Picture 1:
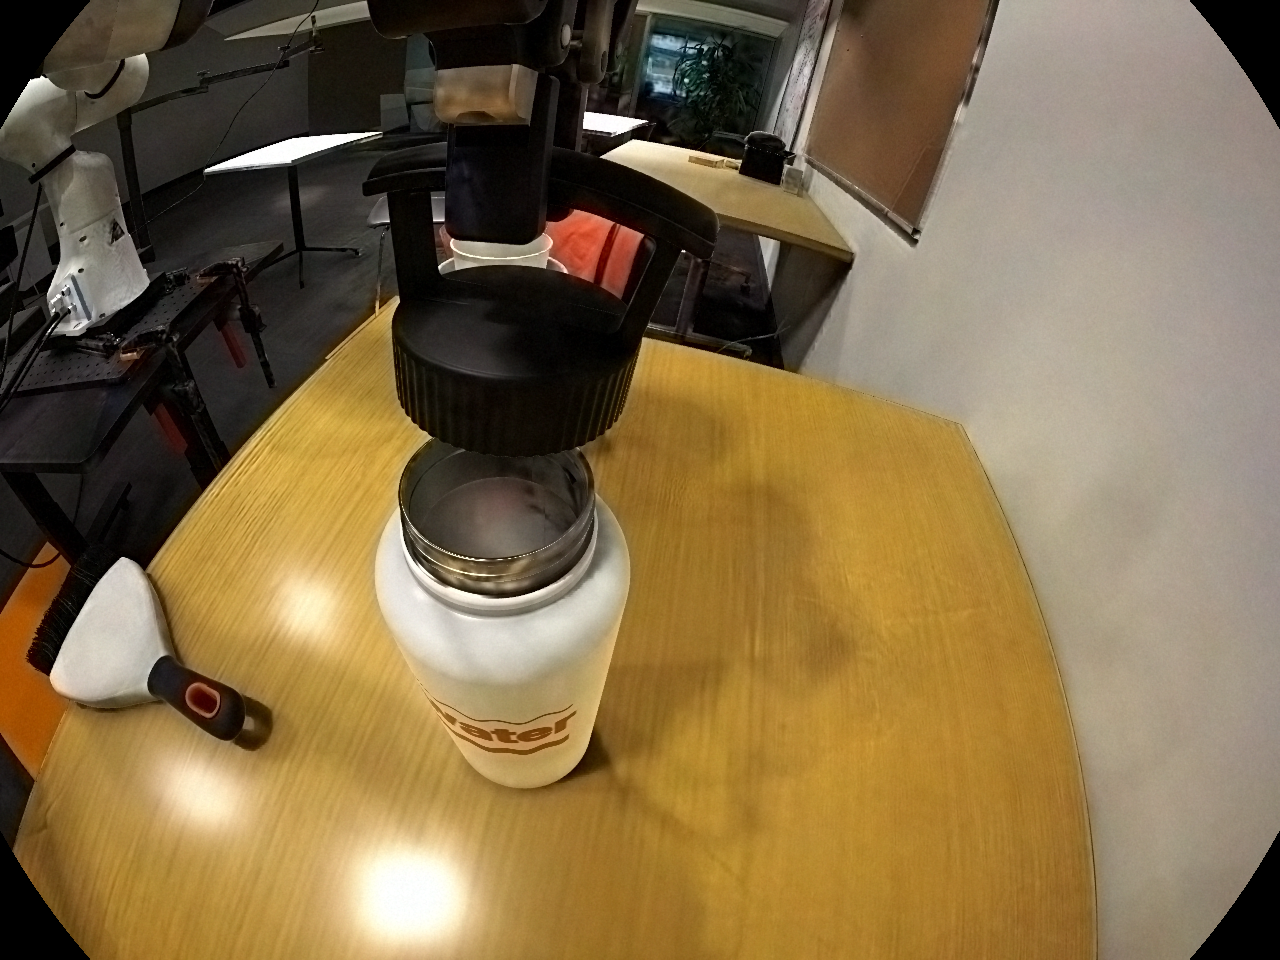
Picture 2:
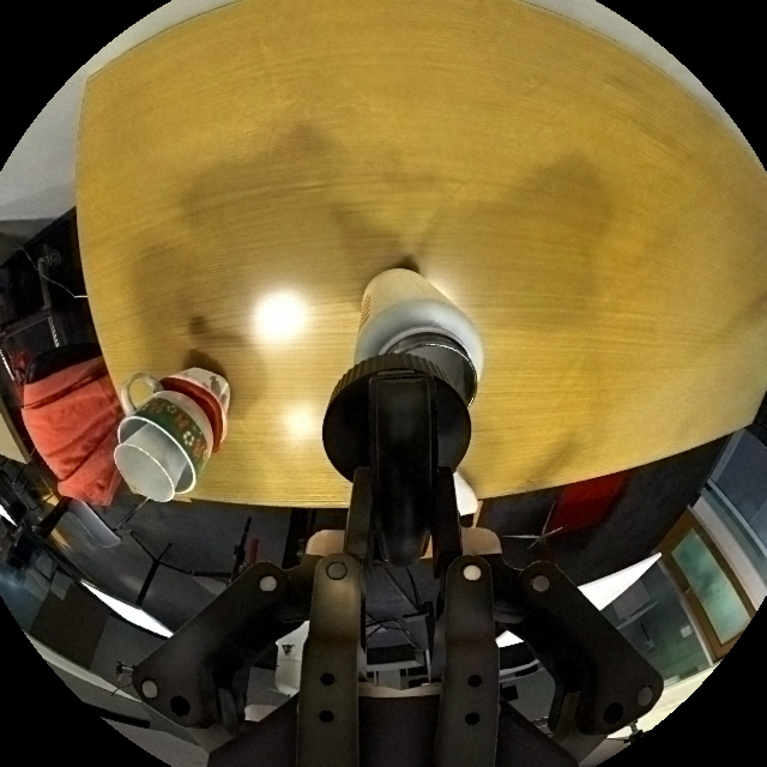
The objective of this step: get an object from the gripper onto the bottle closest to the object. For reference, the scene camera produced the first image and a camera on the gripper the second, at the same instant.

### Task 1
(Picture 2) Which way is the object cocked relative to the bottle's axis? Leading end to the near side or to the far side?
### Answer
far side
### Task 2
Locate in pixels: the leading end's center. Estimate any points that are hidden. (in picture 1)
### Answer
(512, 380)
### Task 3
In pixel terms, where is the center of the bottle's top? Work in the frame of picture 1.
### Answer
(495, 479)
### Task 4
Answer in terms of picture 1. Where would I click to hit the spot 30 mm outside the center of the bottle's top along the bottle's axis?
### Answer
(490, 395)
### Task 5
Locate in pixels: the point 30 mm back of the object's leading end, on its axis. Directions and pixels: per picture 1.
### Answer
(521, 287)
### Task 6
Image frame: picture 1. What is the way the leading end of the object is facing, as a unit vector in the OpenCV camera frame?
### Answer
[-0.22, 0.69, 0.68]
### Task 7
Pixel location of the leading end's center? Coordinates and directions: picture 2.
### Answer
(395, 415)
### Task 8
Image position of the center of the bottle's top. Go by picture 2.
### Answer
(429, 391)
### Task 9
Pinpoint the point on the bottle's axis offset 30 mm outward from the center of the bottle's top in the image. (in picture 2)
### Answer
(439, 421)
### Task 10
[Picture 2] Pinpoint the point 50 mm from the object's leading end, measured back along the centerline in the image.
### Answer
(402, 482)
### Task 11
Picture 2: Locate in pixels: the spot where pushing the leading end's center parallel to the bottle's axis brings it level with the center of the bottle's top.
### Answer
(392, 395)
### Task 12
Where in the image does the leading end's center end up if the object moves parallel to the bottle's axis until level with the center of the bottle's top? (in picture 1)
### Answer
(512, 433)
